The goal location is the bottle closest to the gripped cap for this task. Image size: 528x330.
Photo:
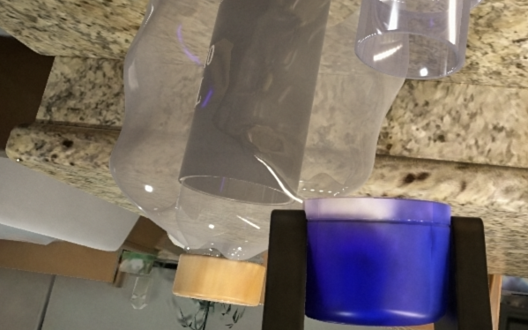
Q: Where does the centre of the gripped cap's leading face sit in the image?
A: (376, 203)

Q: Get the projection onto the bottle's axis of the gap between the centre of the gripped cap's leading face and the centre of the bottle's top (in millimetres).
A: 35.0 mm

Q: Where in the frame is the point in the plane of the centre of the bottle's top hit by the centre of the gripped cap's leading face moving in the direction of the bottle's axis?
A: (397, 51)

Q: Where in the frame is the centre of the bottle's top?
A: (409, 56)

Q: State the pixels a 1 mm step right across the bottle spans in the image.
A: 4.4

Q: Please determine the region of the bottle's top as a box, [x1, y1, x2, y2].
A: [354, 28, 465, 79]

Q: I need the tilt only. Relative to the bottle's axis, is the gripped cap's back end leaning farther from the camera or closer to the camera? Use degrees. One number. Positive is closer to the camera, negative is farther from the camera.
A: -7.3

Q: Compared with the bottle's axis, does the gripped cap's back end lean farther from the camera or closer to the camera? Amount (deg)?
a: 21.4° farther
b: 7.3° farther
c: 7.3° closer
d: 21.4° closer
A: b

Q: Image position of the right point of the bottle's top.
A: (465, 63)

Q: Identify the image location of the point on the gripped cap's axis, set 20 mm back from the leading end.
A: (373, 302)

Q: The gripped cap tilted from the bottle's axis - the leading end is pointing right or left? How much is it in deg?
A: Left, 5.7°

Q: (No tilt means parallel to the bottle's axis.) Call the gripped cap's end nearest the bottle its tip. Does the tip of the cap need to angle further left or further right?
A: Further right

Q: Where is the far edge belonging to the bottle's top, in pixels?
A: (405, 78)

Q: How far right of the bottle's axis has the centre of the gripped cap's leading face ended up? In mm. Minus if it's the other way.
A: -2.9

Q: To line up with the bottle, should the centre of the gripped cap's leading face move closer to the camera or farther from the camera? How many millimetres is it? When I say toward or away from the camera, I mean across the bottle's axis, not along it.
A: Farther, 1.7 mm

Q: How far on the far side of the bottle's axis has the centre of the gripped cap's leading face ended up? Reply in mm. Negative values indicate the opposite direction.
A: -1.7
